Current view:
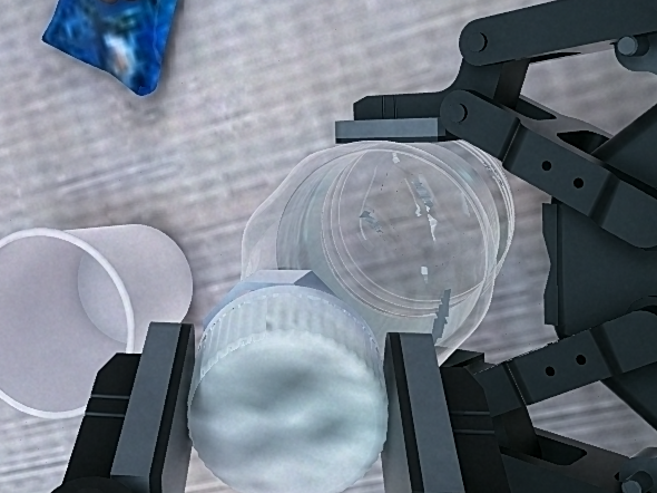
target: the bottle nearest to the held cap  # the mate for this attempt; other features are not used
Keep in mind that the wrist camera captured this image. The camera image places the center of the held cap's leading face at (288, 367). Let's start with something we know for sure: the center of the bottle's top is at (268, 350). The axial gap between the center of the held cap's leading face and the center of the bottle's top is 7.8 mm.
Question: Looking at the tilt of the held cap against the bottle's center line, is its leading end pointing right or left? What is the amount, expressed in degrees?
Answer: Left, 14 degrees
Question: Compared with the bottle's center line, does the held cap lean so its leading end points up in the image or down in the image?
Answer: Up
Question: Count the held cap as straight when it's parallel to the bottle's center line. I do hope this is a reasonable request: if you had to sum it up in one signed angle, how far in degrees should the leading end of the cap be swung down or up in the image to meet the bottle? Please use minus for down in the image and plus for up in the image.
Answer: -15°
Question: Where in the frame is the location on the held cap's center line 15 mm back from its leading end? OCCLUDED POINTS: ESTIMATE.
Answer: (287, 418)
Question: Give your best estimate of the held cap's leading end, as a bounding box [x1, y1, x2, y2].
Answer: [196, 284, 381, 445]
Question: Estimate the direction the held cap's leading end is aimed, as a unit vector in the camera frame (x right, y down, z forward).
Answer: [0.07, -0.37, 0.93]
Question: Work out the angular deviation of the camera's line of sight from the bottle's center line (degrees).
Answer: 22 degrees
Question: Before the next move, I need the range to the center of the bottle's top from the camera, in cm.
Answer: 18.0 cm
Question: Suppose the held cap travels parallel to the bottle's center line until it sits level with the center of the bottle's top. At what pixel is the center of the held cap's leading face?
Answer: (299, 356)
